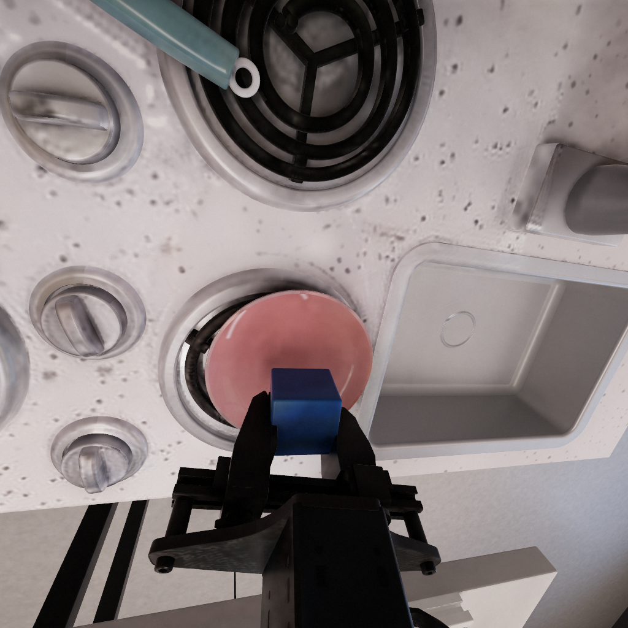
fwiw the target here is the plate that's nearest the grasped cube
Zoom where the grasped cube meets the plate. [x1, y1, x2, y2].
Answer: [140, 180, 460, 500]
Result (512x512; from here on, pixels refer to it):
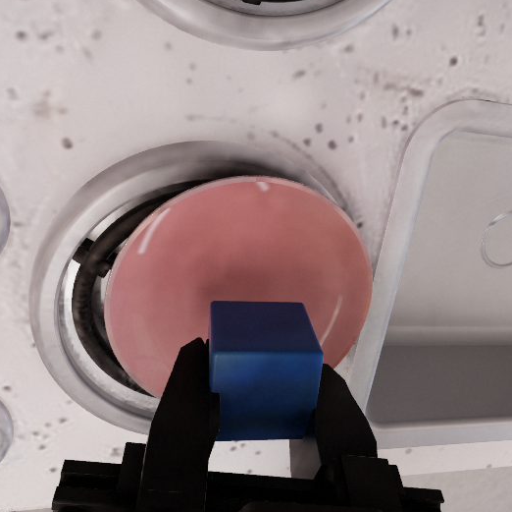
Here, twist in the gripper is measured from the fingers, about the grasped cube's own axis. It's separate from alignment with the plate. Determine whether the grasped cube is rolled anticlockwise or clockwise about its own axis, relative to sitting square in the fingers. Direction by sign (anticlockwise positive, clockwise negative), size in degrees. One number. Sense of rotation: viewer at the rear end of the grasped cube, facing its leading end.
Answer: +9
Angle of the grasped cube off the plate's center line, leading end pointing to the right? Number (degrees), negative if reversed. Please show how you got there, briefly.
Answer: Leading end at (254, 339)
20 mm back along its center line: (260, 377)
If it were straight, that would be at (267, 379)
The difference has a component of 5.3 px to the left
At about 3.45 px/mm, that's 5.3 / 3.45 = 1.5 mm
Its rear end leans asin(1.5 / 20) = 4° that way, so its leading end points to the right
Final answer: +4
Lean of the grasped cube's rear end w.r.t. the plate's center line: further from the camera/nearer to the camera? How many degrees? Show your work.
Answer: If it were straight, the grasped cube would be seen about 37° from end-on
It's seen about 33° from end-on
Its rear end leans 37 - 33 = 4° nearer to the camera, so its leading end points further from the camera
Final answer: 4° nearer
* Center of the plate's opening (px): (246, 306)
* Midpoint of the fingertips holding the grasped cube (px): (255, 367)
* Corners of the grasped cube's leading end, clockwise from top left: (210, 298), (304, 300), (294, 377), (204, 378)
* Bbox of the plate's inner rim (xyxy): [111, 183, 366, 409]
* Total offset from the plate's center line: 1.4 mm
